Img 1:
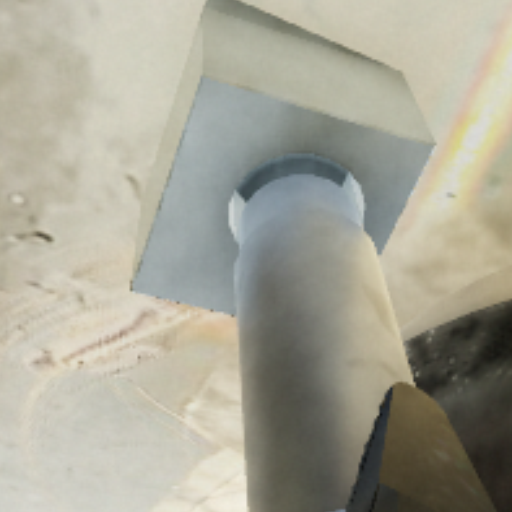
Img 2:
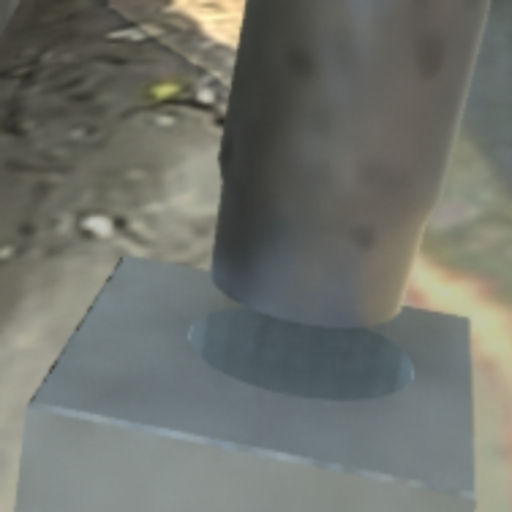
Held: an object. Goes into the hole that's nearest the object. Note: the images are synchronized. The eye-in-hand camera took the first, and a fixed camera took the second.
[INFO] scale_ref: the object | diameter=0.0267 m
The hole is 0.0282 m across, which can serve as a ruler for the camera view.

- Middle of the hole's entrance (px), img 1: (296, 213)
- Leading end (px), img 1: (299, 225)
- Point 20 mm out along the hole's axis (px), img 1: (305, 269)
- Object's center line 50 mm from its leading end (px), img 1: (330, 410)
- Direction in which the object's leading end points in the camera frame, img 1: [-0.07, -0.56, 0.82]
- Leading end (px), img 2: (305, 287)
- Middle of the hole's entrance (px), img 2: (300, 350)
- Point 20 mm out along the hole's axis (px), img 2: (330, 200)
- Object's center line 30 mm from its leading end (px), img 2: (355, 50)
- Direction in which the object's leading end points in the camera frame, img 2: [-0.11, 0.89, 0.45]
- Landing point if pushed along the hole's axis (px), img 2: (294, 343)
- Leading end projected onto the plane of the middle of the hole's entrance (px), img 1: (295, 205)
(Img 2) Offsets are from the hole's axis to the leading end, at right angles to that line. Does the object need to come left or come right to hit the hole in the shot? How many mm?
Right, 0.9 mm
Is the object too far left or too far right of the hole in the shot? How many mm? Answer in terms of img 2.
Left, 0.9 mm
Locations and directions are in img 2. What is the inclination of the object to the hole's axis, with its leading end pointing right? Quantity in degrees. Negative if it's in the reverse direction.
-1
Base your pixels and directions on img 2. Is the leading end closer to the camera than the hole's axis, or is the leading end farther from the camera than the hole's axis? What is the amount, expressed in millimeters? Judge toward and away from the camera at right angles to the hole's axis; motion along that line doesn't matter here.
Farther, 1.9 mm
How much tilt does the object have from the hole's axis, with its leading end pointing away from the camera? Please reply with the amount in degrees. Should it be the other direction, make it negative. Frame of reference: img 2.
1
